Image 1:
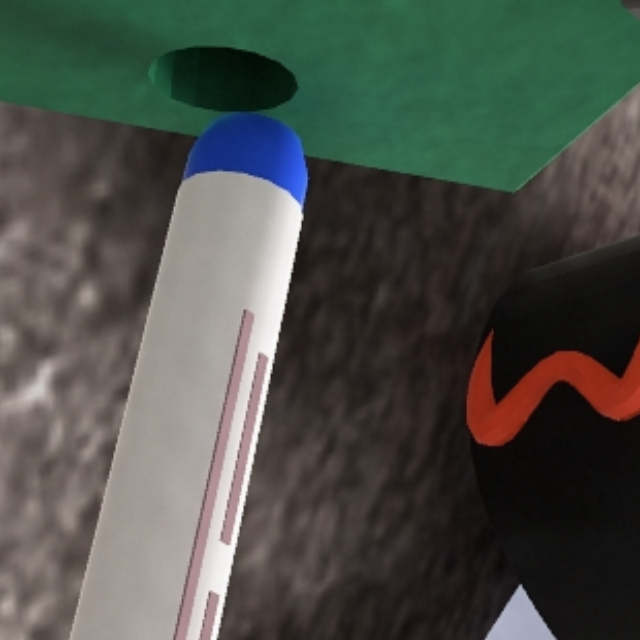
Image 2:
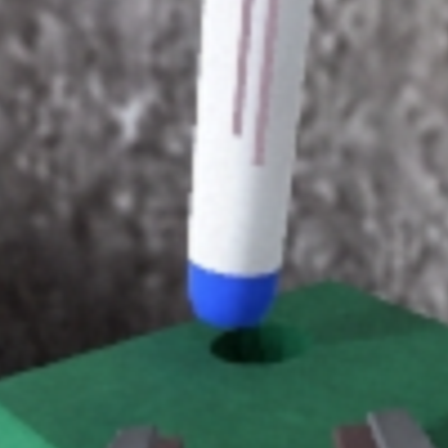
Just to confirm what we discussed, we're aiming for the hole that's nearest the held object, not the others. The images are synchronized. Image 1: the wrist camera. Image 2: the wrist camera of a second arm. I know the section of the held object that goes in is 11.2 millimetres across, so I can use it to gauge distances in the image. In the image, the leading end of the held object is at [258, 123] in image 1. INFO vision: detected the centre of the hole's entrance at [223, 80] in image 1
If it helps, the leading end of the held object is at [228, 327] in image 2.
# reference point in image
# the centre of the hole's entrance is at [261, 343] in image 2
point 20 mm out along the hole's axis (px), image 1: [202, 289]
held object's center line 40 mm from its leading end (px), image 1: [166, 535]
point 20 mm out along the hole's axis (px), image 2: [249, 181]
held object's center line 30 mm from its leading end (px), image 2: [252, 66]
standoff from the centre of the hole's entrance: 2.9 mm
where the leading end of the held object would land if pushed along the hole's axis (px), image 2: [230, 349]
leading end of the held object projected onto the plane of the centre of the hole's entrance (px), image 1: [260, 94]

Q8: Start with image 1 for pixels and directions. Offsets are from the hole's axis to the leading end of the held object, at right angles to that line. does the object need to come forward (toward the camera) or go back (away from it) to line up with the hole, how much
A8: forward, 2.0 mm

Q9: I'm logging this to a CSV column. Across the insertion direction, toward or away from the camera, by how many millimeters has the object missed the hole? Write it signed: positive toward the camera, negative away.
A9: -2.0

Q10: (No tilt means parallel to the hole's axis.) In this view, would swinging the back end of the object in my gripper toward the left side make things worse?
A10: Yes

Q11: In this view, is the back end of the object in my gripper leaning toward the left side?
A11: Yes

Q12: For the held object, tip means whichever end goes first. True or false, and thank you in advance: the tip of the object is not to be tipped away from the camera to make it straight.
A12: True

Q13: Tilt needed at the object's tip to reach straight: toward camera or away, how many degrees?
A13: Toward, 8°
